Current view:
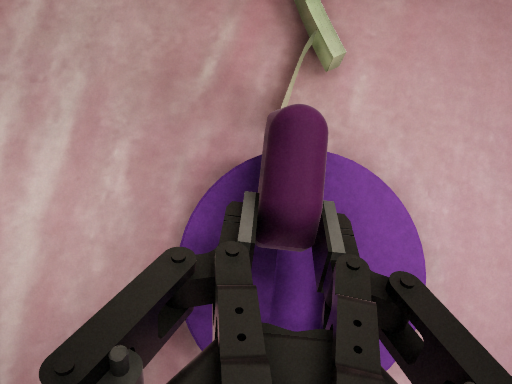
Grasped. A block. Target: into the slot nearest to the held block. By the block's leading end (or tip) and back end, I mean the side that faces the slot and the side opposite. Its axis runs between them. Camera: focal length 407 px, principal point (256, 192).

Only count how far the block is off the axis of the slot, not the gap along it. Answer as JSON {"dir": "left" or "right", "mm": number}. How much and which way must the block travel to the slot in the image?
{"dir": "right", "mm": 9.7}
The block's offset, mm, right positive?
-9.7 mm
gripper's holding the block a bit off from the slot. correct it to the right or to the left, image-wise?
to the right
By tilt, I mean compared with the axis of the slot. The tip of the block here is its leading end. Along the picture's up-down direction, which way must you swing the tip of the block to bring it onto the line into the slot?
Upward
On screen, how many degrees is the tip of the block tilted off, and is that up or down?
4.1°, down
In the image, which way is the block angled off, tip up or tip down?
Tip down
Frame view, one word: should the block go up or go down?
down
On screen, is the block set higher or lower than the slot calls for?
higher
